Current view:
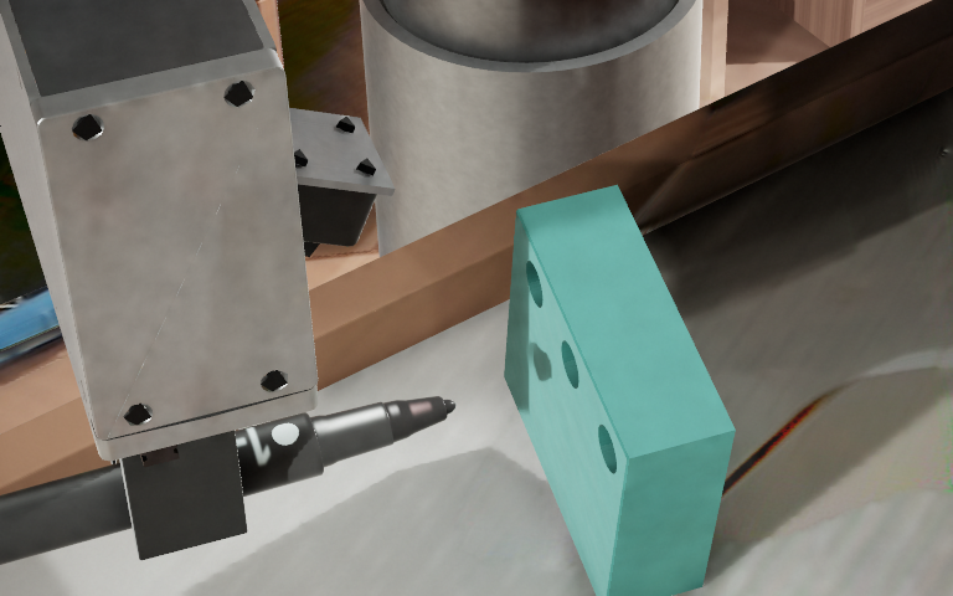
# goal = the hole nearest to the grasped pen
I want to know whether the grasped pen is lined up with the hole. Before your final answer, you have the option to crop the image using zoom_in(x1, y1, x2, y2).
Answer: zoom_in(300, 220, 660, 580)
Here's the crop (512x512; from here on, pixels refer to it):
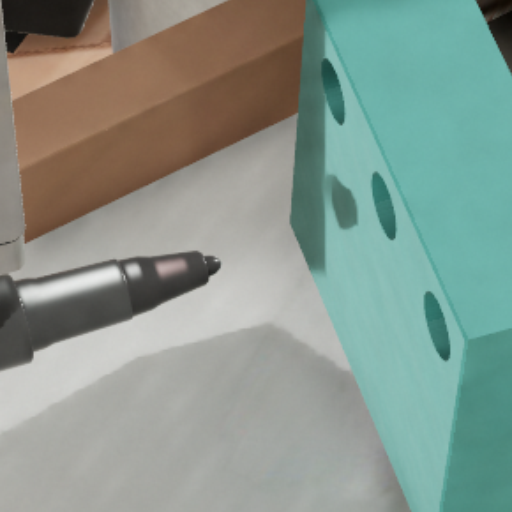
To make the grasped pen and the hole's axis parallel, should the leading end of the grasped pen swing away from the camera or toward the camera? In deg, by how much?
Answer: Away, 2 degrees
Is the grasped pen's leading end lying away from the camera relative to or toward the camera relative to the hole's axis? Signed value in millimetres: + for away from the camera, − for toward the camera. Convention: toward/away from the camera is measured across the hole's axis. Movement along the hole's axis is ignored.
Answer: -2
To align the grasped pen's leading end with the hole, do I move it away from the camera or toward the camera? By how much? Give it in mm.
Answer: Away, 2 mm
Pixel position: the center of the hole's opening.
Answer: (383, 205)
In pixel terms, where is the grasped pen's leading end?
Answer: (221, 262)
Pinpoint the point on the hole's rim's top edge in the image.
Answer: (374, 171)
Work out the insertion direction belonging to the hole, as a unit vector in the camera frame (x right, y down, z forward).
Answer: [0.95, -0.24, 0.22]
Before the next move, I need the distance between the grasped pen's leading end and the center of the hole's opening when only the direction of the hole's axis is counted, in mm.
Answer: 31 mm
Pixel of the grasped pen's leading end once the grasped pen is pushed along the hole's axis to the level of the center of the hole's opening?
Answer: (389, 218)
